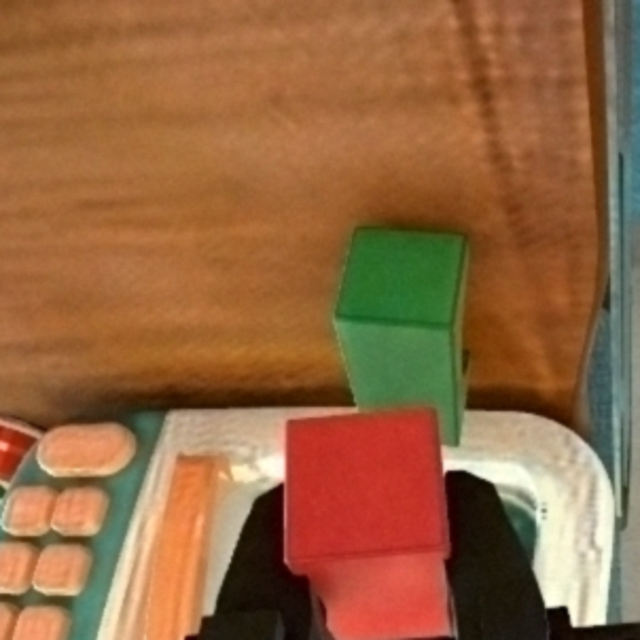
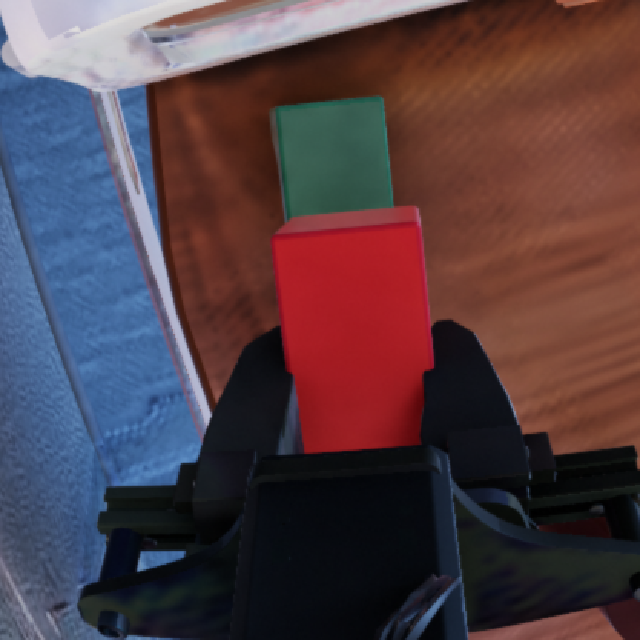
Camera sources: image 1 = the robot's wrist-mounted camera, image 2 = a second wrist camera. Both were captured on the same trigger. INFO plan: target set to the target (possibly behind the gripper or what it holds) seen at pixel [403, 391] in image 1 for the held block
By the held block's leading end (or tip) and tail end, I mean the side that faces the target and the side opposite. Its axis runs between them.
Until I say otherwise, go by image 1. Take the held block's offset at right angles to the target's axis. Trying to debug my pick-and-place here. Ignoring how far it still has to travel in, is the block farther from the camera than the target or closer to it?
Closer
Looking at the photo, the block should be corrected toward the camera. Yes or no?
No
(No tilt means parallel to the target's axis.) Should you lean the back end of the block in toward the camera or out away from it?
away
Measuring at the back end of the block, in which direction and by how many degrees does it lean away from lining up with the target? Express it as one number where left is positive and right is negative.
-12°
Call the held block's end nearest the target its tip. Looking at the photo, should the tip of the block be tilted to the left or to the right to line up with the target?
To the right.
